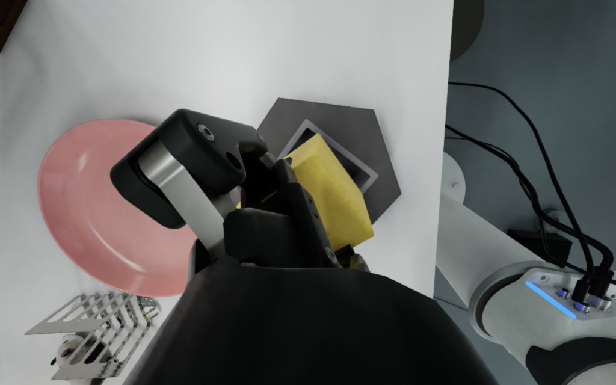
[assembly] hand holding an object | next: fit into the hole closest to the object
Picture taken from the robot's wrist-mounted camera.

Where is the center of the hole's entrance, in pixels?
[315, 183]

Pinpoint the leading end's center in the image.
[310, 184]

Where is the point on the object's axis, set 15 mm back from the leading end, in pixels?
[309, 192]

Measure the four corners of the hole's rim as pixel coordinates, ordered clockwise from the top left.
[307, 126], [371, 176], [322, 232], [261, 189]

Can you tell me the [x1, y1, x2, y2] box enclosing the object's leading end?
[258, 132, 362, 229]

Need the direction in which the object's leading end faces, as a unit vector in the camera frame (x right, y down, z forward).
[0.07, -0.39, 0.92]

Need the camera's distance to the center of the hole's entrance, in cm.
21.2 cm

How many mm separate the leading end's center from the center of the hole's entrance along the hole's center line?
Unclear from this far: about 2 to 24 mm. A closer look would settle it.

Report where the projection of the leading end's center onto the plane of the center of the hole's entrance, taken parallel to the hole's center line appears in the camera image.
[310, 182]

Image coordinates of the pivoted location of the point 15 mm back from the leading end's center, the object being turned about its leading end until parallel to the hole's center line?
[310, 190]

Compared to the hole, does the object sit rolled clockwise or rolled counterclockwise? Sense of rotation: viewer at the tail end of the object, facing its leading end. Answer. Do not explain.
clockwise

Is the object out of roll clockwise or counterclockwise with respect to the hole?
clockwise

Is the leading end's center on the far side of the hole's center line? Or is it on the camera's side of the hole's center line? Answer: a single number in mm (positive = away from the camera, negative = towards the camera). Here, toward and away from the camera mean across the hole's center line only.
-0.8

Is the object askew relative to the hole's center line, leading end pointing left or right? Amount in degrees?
right, 2°
